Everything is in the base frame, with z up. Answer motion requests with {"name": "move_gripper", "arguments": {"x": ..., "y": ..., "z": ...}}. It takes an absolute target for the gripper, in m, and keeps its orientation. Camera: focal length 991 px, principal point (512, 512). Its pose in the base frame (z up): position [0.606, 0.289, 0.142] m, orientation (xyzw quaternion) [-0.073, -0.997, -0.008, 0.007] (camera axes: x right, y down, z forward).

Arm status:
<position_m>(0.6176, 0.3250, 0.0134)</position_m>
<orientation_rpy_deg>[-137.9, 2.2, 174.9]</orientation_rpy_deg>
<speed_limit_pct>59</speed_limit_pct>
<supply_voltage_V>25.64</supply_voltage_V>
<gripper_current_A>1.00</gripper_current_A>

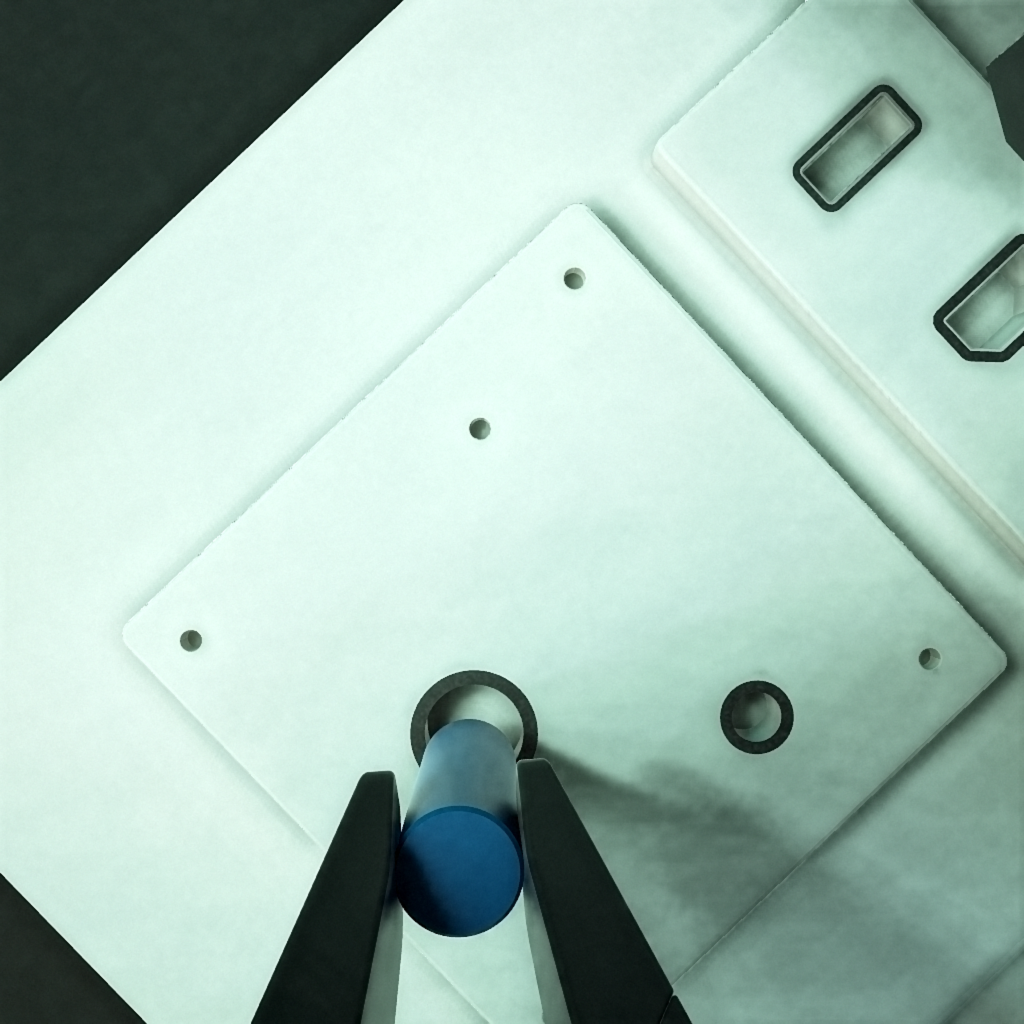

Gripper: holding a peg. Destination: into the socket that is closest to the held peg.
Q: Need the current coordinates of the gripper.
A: (0.6176, 0.3250, 0.0134)
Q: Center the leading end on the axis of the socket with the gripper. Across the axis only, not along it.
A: {"name": "move_gripper", "arguments": {"x": 0.6163, "y": 0.3211, "z": 0.0134}}
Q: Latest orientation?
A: [-137.9, 2.2, 174.9]
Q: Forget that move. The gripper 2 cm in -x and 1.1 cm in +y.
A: {"name": "move_gripper", "arguments": {"x": 0.5976, "y": 0.3360, "z": 0.0134}}
